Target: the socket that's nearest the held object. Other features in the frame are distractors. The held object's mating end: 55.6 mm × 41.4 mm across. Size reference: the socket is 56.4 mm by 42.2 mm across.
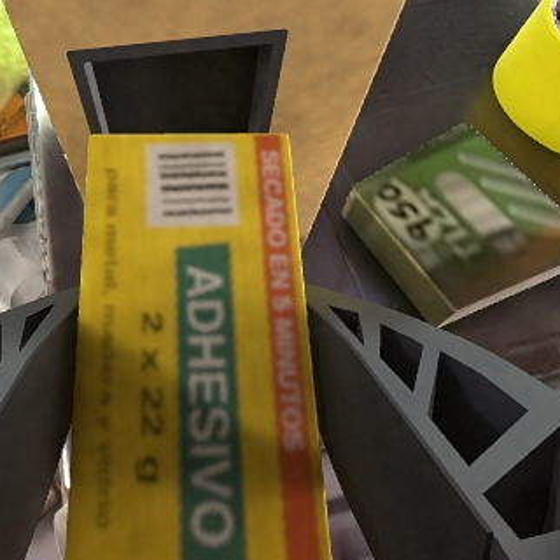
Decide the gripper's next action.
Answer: Tilt the held object's rear end 5 degrees to the right and 10 degrees toward the viewer, pivoting on its leading end. Move the held object 0.0007 m to the right and 0.0022 m toward the viewer. Then slide it straight in.

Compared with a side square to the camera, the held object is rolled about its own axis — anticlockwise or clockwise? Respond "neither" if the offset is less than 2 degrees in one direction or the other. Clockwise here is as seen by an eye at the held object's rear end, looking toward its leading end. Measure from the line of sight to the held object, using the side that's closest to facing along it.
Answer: neither
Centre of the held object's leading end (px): (187, 177)
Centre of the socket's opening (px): (182, 129)
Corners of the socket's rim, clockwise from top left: (83, 62), (273, 43), (251, 174), (118, 190)
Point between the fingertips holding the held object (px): (191, 325)
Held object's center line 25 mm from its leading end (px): (191, 276)
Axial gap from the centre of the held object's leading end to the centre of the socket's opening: 0.0139 m
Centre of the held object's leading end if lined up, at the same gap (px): (189, 172)
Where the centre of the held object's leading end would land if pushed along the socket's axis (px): (181, 134)
